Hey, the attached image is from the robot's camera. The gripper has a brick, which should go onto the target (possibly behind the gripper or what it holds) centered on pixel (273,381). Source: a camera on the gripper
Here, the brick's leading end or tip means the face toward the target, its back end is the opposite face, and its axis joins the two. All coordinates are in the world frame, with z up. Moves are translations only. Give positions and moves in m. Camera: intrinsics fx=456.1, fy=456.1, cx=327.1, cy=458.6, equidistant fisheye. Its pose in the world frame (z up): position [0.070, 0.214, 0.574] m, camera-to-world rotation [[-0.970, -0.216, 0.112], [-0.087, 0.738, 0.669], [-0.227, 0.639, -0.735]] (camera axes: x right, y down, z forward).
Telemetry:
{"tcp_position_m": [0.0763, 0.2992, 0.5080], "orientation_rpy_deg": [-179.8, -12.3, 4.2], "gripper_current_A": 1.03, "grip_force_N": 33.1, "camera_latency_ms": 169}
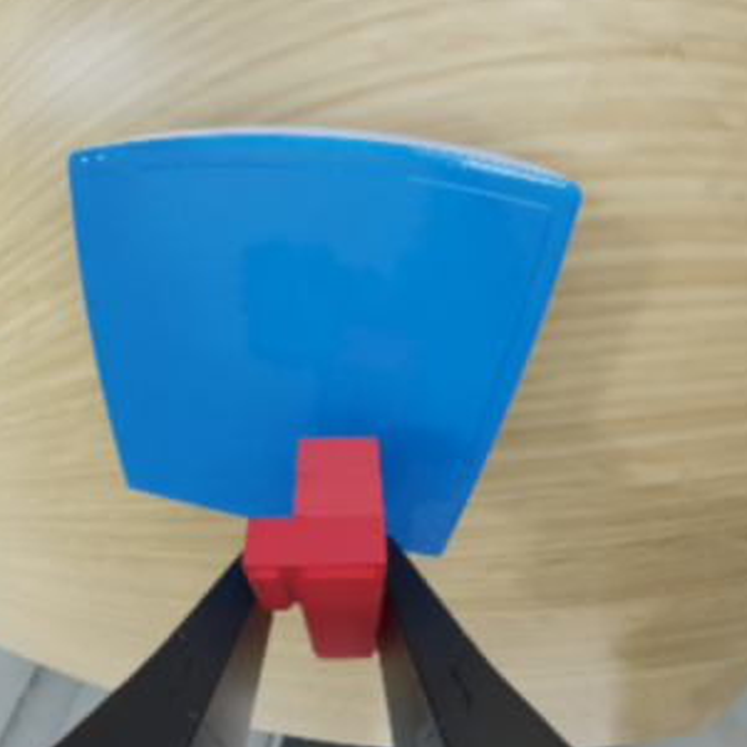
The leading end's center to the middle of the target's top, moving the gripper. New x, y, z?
[0.0977, 0.2755, 0.4962]
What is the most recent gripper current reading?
1.03 A
